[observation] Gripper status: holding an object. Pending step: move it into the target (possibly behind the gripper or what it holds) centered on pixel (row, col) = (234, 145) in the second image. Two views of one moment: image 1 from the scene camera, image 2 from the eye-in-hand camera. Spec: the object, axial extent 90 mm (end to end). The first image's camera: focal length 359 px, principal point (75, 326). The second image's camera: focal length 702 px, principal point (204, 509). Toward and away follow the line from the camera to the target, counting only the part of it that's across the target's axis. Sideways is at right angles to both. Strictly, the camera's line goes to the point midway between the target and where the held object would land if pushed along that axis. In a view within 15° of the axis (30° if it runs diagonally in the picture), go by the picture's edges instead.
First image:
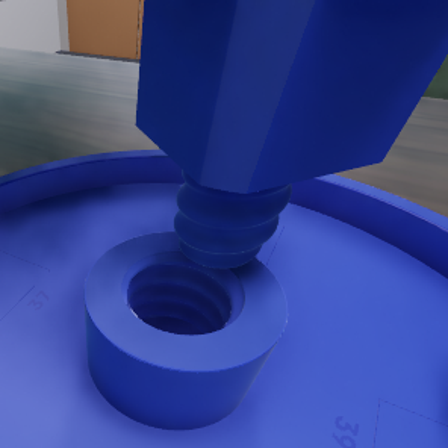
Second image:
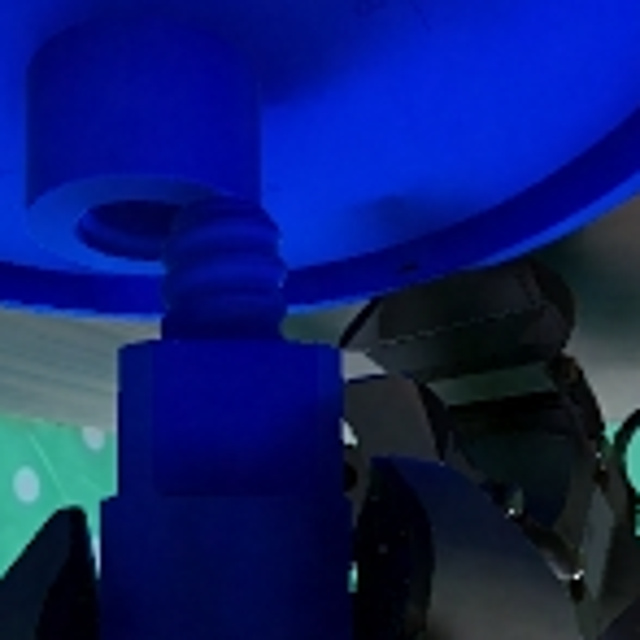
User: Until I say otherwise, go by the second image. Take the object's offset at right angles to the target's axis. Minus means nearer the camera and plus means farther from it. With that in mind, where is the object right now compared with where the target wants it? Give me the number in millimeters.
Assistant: -8.9 mm

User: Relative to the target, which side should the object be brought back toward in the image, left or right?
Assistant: Left
